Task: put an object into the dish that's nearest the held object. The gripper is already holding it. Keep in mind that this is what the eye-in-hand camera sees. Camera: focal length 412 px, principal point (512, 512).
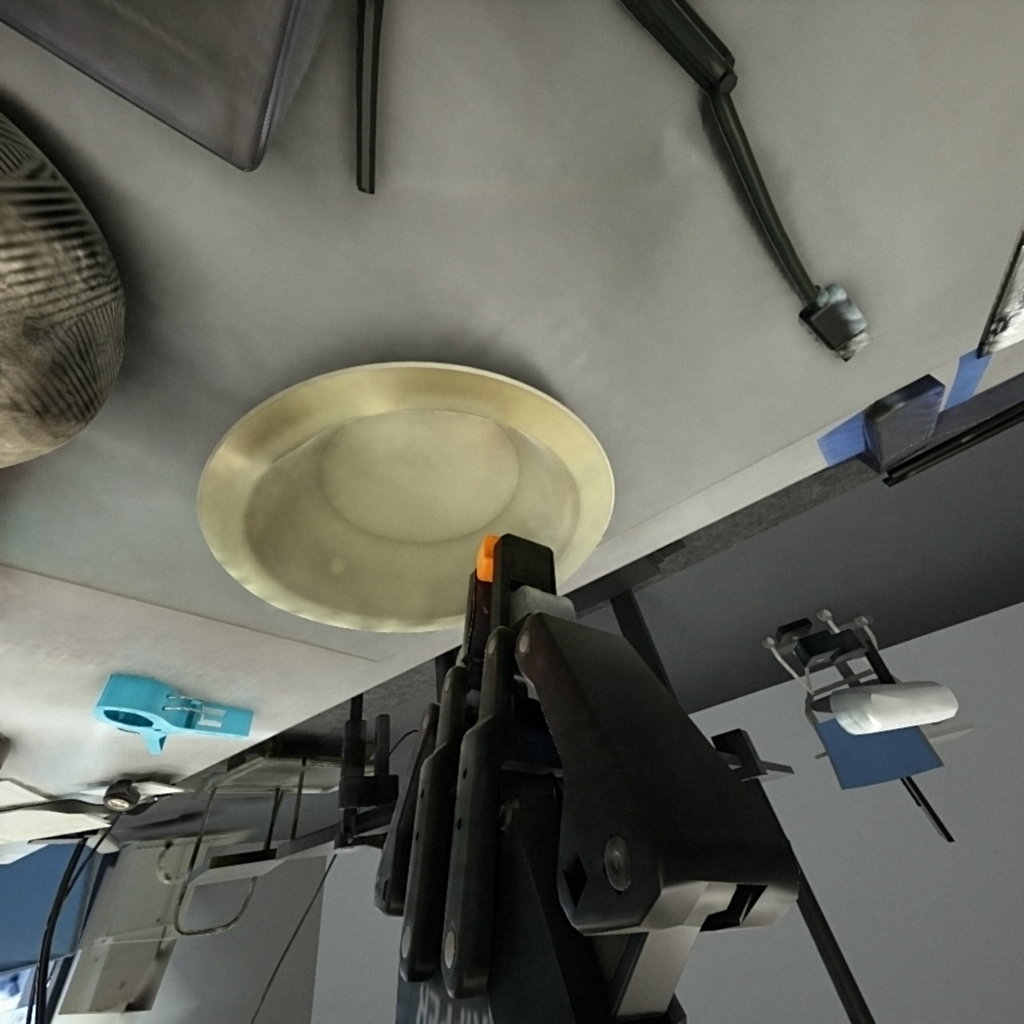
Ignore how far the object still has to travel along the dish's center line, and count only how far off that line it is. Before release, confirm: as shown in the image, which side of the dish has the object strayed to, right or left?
Right
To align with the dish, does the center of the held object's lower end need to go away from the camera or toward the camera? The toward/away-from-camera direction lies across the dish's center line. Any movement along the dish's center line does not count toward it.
Away
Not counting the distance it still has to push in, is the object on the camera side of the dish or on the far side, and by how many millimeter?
On the camera side, 7.4 mm.
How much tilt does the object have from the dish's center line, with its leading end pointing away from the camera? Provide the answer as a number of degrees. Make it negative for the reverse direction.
-1
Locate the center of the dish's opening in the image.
(429, 543)
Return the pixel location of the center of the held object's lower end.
(505, 547)
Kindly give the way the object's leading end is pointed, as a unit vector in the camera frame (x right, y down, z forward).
[-0.13, -0.76, 0.63]
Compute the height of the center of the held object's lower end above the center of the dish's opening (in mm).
12.7 mm
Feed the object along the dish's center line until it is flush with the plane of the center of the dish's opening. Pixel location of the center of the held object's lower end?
(500, 522)
